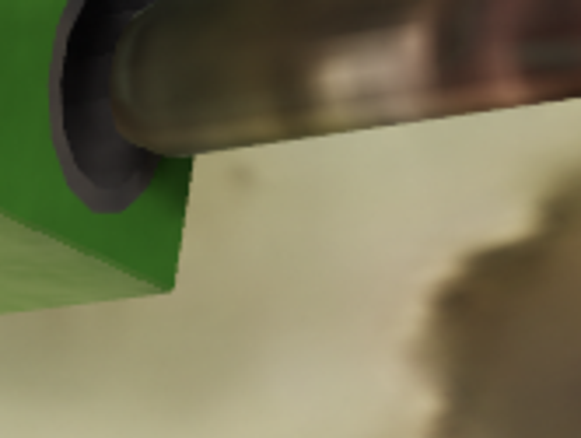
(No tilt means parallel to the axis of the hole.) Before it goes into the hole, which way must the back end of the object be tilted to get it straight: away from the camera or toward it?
The back end must be tilted 6° toward the camera.
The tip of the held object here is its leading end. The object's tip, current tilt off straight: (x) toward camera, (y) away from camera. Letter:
x
